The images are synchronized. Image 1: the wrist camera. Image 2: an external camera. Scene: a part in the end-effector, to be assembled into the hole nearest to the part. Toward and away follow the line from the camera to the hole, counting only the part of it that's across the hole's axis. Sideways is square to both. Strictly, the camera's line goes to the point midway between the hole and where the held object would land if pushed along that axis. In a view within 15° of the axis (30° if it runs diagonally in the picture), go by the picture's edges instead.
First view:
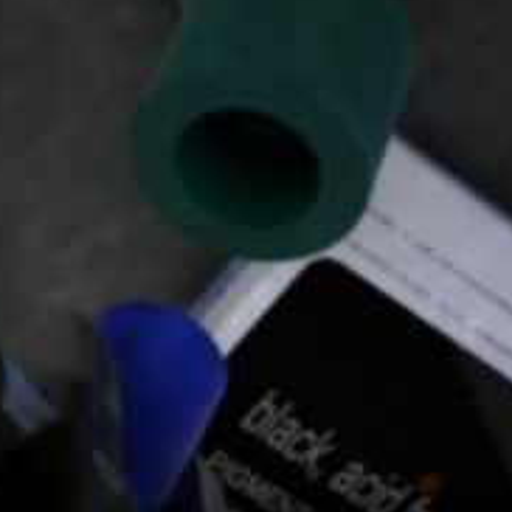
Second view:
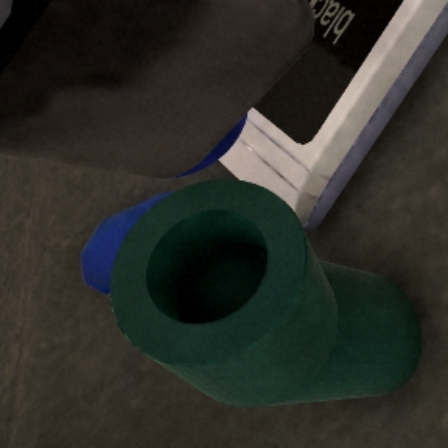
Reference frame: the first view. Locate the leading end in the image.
(157, 358)
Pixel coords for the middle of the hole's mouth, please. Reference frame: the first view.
(246, 170)
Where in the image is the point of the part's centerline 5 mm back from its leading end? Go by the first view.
(141, 386)
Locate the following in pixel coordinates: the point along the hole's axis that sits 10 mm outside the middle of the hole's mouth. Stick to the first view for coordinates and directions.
(223, 225)
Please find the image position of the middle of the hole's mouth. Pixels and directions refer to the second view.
(206, 264)
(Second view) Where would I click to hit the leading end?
(176, 113)
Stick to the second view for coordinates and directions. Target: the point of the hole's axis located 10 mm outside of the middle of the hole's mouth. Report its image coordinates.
(179, 232)
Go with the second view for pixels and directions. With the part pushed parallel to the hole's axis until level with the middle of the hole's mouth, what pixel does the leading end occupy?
(242, 217)
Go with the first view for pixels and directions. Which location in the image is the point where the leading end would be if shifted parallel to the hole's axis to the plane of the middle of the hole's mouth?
(217, 215)
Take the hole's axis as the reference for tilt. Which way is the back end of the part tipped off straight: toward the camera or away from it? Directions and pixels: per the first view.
The back end is tipped toward the camera.
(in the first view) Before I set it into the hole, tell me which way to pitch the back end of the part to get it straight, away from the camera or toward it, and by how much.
Away from the camera by 4°
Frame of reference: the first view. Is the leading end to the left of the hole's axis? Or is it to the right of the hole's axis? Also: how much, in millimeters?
Left, 1 mm
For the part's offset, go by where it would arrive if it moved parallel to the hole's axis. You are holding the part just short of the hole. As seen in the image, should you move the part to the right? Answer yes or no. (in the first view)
Yes
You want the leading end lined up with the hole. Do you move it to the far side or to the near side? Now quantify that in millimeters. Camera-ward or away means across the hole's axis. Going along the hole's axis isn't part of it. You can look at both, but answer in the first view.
Near side, 9 mm
